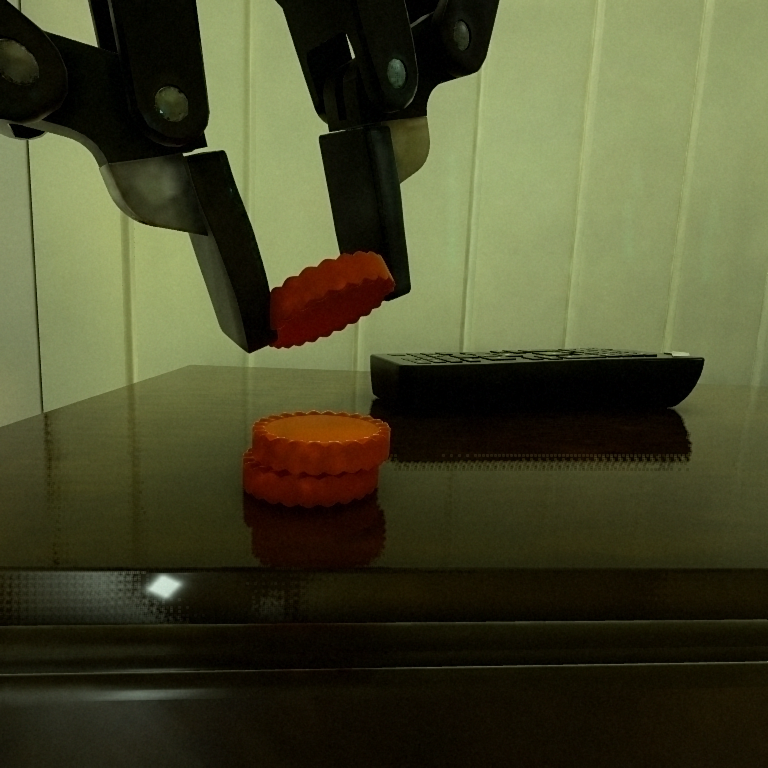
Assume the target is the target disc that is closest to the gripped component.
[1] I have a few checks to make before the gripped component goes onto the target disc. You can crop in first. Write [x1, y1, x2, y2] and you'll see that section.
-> [220, 250, 490, 520]
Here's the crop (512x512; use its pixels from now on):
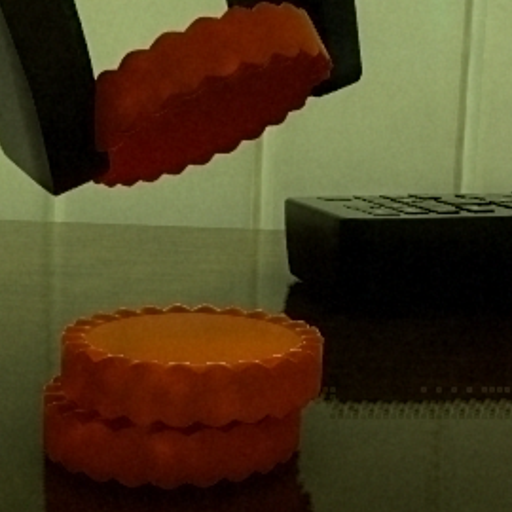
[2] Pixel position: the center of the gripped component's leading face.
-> (214, 126)
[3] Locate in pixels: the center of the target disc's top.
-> (194, 330)
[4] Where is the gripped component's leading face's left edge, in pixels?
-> (90, 180)
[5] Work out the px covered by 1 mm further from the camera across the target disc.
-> 1.9
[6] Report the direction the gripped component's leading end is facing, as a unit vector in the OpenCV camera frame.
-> [0.44, 0.89, -0.09]
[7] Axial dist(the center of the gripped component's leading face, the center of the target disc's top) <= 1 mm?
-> No
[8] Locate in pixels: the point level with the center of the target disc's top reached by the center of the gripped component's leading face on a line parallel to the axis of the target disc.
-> (208, 330)
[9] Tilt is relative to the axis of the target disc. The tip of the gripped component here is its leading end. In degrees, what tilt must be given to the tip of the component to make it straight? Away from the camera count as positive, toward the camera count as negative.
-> +18°
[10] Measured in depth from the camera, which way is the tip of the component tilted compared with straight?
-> Toward the camera
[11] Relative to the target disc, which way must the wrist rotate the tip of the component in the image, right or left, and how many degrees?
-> Left, 27 degrees
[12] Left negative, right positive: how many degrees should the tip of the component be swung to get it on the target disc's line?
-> -27°
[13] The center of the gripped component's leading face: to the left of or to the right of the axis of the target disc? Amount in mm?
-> 2 mm right
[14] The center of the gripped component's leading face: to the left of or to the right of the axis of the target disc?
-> Right
